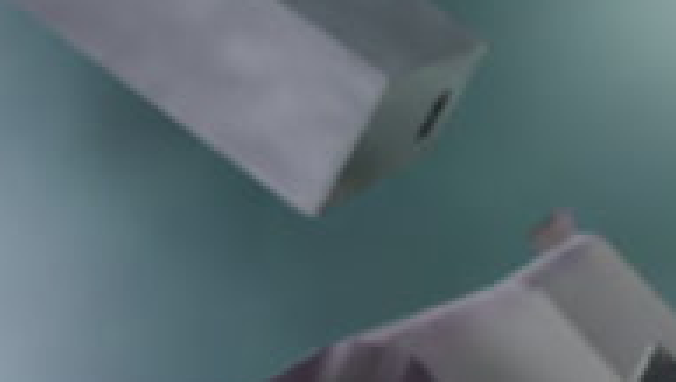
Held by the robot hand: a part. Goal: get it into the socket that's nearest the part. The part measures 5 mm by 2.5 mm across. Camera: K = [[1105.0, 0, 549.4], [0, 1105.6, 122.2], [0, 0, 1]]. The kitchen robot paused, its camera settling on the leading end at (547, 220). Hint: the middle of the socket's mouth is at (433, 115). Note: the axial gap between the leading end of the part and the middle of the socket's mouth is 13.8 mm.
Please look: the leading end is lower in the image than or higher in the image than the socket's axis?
lower
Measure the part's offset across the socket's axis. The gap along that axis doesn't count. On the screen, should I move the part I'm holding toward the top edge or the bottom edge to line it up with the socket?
top
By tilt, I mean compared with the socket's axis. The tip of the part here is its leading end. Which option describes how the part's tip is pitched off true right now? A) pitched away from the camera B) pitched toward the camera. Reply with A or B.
A
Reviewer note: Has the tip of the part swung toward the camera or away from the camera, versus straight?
The tip has swung 8° away from the camera.
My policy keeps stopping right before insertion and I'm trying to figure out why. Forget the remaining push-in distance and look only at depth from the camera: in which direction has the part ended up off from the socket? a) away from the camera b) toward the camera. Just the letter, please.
a
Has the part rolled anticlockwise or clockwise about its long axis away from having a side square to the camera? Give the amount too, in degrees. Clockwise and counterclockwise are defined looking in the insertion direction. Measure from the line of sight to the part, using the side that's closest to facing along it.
Can't tell exactly from this view: probably between 11° anticlockwise and 41° anticlockwise. A closer look or another angle would help.
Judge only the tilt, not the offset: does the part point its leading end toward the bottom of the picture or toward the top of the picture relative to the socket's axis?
up
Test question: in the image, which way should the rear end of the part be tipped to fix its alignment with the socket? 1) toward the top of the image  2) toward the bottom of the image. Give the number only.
1
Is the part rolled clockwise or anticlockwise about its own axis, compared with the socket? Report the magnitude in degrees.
Hard to tell from this view: probably between 21° clockwise and 9° anticlockwise. A closer look or another angle would help.
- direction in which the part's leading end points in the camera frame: [-0.53, -0.80, 0.27]
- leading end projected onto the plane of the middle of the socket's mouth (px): (427, 136)
